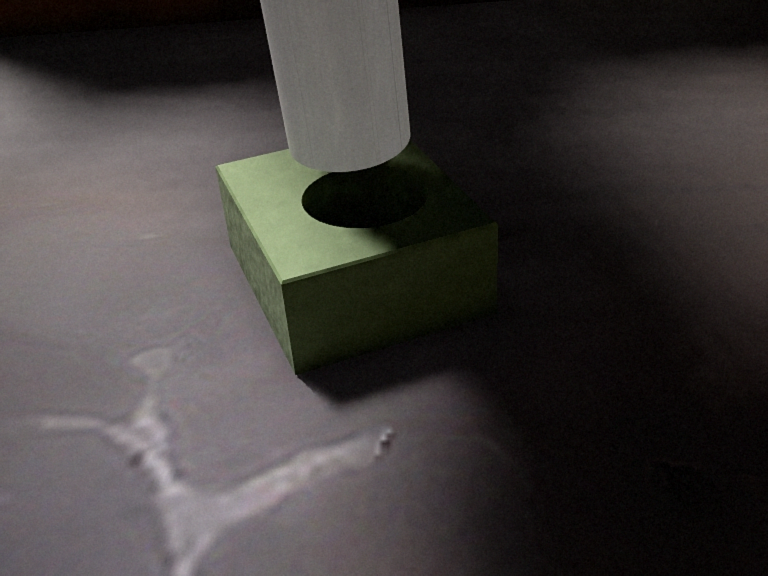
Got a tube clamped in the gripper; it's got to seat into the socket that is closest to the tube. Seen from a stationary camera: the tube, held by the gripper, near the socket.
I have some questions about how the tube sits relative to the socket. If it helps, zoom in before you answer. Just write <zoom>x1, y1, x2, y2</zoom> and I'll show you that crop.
<zoom>170, 0, 510, 340</zoom>
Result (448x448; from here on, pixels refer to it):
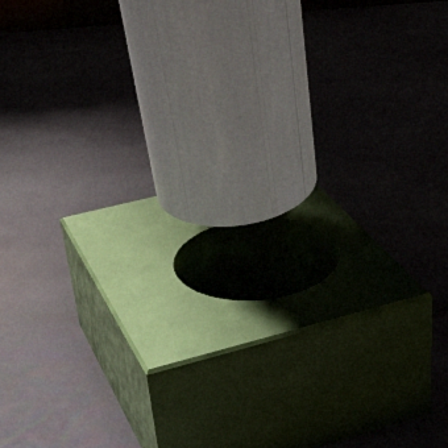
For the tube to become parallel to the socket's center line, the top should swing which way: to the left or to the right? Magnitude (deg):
Right, 2.5 degrees
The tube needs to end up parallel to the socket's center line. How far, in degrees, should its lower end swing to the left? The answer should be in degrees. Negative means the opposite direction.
2.5
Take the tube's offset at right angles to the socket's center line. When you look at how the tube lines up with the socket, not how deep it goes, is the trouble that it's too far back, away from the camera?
Yes
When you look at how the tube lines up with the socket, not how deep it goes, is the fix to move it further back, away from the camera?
No
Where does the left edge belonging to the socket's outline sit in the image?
(173, 264)
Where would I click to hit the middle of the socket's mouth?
(256, 256)
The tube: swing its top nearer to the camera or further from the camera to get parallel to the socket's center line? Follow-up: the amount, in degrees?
Further, 3.7 degrees
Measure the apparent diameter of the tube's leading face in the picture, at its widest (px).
161 px
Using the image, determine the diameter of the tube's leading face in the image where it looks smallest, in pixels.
79 px
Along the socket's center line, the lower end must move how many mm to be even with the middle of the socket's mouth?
11 mm
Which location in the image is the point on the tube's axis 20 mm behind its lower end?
(221, 79)
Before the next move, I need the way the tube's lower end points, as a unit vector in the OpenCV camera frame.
[0.10, 0.77, 0.63]
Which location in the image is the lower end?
(236, 183)
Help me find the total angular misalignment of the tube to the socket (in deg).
4.5 degrees
